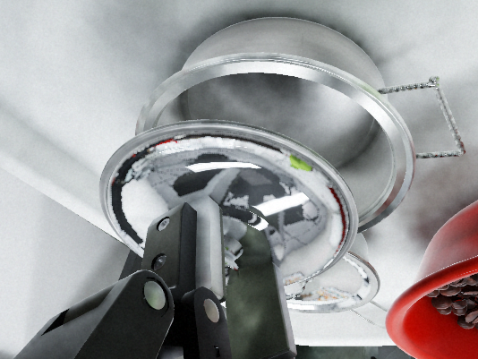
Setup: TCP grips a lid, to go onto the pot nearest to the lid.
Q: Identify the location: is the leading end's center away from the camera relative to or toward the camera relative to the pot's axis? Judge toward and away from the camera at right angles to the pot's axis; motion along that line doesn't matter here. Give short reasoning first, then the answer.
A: Leading end at (224, 221), pot at (265, 175)
Gap along the axis ≈ 16.9 mm
Pushed straight on, it lands at (233, 186)
Its miss has a component of 17.3 px away from the camera
Scale that way ≈ 1.59 px/mm
Offset = 17.3 / 1.59 = 10.9 mm
Answer: away
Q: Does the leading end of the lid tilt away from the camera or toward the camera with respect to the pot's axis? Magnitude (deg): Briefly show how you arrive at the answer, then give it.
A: If it were straight, the lid would be seen about 58° from end-on
It's seen about 53° from end-on
Its back end leans 58 - 53 = 5° toward the camera, so its leading end points away from the camera
Answer: away, 5 deg
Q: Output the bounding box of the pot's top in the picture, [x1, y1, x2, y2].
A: [134, 54, 416, 245]
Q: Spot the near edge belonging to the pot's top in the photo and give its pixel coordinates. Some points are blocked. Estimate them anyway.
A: (297, 56)
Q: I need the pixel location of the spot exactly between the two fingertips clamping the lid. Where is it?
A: (224, 242)
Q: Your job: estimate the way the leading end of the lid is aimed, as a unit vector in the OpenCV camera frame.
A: [0.15, -0.75, 0.64]
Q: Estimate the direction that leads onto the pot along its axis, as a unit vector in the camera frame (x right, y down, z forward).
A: [0.20, -0.80, 0.56]
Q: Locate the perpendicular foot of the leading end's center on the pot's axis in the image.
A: (258, 212)
